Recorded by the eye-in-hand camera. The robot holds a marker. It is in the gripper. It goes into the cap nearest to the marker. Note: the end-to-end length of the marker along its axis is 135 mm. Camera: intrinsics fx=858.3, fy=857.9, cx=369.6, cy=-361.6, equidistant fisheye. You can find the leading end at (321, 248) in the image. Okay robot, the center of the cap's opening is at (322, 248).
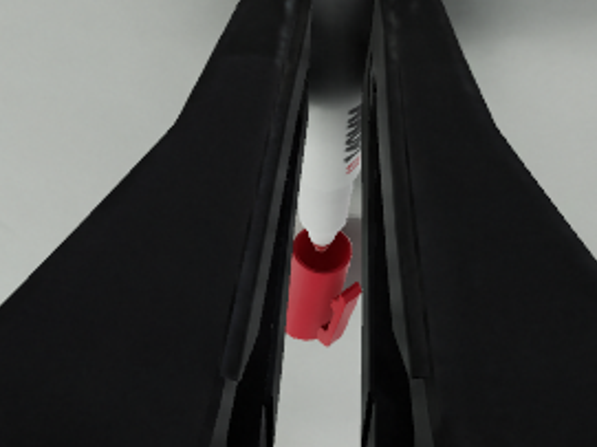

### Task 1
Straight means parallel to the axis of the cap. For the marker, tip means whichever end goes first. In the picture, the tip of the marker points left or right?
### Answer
right
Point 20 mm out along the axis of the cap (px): (333, 202)
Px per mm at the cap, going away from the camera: 4.6
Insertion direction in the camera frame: [-0.13, 0.90, 0.41]
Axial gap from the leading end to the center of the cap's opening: 0.9 mm
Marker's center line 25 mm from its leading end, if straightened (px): (335, 187)
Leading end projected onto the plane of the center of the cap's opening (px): (320, 250)
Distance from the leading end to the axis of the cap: 0.5 mm
